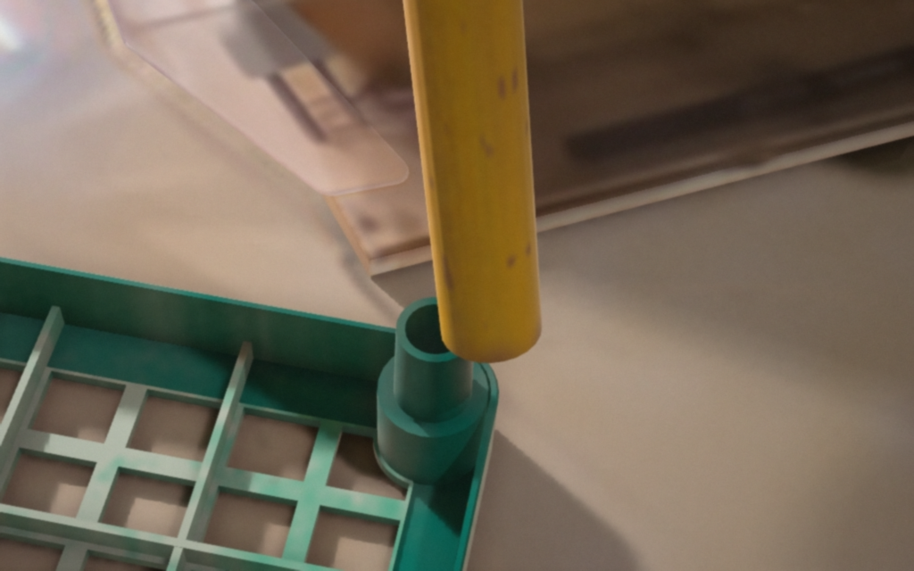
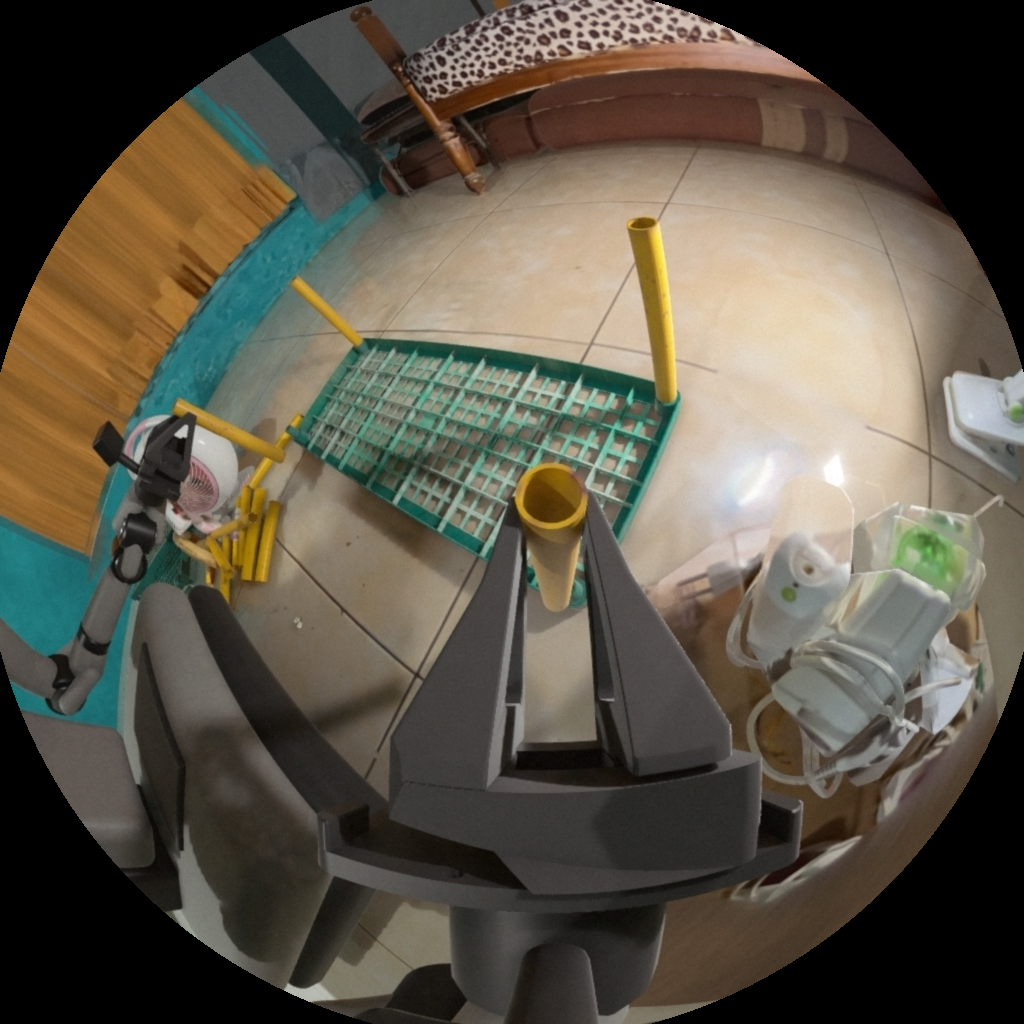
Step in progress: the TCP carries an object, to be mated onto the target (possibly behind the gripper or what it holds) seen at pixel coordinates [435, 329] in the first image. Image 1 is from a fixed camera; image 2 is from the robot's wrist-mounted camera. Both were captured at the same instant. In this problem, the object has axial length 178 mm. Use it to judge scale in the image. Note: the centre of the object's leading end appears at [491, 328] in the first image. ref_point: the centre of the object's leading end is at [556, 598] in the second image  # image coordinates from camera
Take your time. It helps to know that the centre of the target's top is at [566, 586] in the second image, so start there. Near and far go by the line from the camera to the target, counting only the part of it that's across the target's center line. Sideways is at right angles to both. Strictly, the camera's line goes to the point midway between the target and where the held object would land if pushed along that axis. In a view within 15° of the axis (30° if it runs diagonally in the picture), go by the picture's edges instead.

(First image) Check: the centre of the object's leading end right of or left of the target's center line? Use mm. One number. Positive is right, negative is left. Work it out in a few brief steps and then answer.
Leading end at [491, 328], target at [435, 329]
Gap along the axis ≈ 4.8 mm
Pushed straight on, it lands at [490, 342]
Its miss has a component of 55.5 px right
Scale that way ≈ 5.1 px/mm
Offset = 55.5 / 5.1 = 10.9 mm
=> 10.9
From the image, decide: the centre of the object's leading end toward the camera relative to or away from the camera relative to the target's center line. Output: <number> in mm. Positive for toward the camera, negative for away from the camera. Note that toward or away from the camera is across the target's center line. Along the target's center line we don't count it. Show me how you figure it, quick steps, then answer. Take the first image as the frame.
The first image: leading end at [491, 328], target at [435, 329]
The second image: leading end at [556, 598], target at [566, 586]
Let g be the gap along the axis, d the offset away from the first image's camera, and s the offset to the right in the first image
s ≈ 10.9 mm
In the first image it looks 0.5 mm out along the axis: 0.57 g + 0.82 d - 0.03 s = 0.5
In the second image it looks 1.7 mm out along the axis: 0.29 g - 0.94 d - 0.18 s = 1.7
Solving: g = 4.9 mm, d = -2.4 mm
=> 2.4
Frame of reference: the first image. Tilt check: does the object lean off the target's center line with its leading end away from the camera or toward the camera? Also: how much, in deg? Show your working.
Leading end at [491, 328]
50 mm back along its center line: [472, 111]
If it were straight, that would be at [507, 159]
The difference has a component of 52.0 px away from the camera
At about 4.39 px/mm, that's 52.0 / 4.39 = 11.8 mm
Its rear end leans asin(11.8 / 50) = 14° that way, so its leading end points toward the camera
=> toward, 14°
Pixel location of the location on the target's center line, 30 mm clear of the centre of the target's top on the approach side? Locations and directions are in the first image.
[439, 234]
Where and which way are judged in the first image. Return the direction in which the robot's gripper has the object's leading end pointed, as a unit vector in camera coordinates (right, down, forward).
[0.08, 0.77, 0.63]
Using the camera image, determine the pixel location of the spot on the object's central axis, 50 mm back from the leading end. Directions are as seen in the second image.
[555, 585]
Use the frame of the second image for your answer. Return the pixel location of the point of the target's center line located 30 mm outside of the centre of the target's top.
[555, 580]
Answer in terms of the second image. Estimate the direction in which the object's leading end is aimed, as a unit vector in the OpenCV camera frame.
[0.12, 0.38, 0.92]
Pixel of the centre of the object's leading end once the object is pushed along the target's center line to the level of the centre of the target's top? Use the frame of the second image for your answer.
[557, 599]
